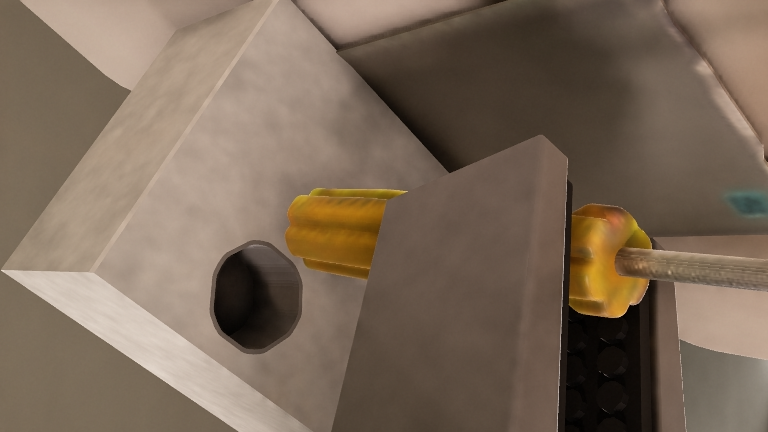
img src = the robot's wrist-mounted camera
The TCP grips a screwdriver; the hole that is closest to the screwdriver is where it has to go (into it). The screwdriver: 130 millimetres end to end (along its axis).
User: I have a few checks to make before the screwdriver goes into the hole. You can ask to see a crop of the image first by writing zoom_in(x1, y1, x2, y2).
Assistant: zoom_in(60, 72, 420, 432)
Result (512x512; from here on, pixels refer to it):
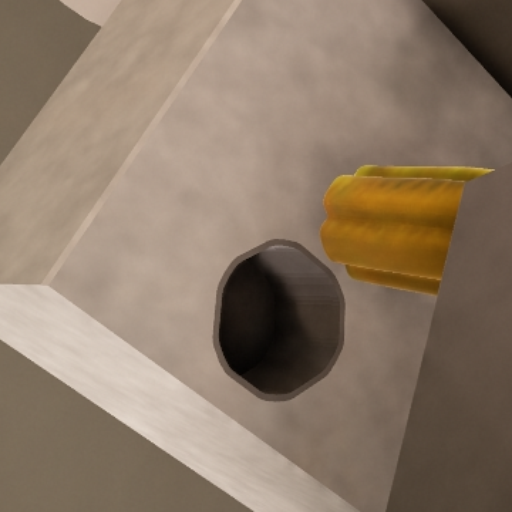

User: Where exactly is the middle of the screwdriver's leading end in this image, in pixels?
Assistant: (359, 220)

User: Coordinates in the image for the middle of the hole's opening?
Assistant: (282, 317)

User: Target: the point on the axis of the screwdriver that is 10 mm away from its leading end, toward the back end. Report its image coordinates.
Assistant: (413, 226)

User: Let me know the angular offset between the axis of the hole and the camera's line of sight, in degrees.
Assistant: 34

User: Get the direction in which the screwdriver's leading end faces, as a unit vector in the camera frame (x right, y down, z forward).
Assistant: [-0.61, -0.04, 0.79]

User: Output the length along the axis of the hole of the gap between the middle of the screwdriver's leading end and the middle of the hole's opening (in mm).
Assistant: 19

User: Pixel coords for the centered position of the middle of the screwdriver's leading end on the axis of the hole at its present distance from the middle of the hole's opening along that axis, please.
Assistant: (383, 323)

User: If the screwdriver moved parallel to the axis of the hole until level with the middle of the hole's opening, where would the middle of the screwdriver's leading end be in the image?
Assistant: (260, 224)

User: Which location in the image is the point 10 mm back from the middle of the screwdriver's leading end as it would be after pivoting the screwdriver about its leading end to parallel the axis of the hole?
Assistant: (420, 218)

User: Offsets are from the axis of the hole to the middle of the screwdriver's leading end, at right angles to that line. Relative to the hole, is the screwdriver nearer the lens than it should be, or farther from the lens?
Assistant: Nearer

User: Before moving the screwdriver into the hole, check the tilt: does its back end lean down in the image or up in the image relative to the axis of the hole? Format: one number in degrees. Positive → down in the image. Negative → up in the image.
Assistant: +5

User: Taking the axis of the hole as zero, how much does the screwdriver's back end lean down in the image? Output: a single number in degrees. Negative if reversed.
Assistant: +5

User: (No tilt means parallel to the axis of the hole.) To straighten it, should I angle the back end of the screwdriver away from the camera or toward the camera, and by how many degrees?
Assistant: Away from the camera, 5 degrees
